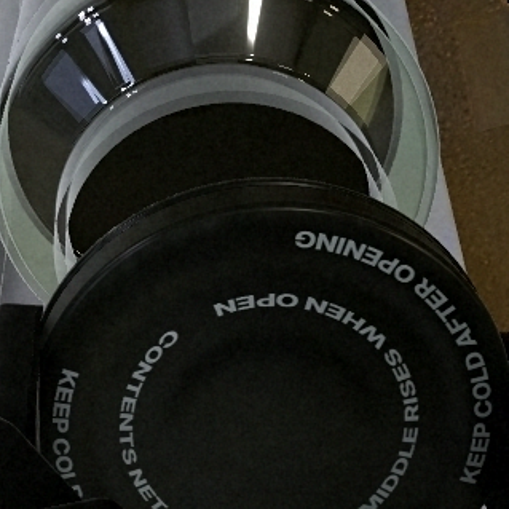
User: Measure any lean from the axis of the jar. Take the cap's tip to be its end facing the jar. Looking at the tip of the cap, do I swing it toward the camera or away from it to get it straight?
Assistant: Toward
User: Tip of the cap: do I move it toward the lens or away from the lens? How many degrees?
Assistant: Toward the lens, 6°
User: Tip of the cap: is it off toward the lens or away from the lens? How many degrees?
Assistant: Away from the lens, 6°
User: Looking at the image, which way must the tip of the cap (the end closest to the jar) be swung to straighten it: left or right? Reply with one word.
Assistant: right
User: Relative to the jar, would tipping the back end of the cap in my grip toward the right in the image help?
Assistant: No
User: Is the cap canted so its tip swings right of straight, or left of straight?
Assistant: Left
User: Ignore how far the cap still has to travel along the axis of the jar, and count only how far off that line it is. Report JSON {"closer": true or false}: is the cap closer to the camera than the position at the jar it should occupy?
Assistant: {"closer": false}
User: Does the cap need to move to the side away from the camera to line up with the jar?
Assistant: No
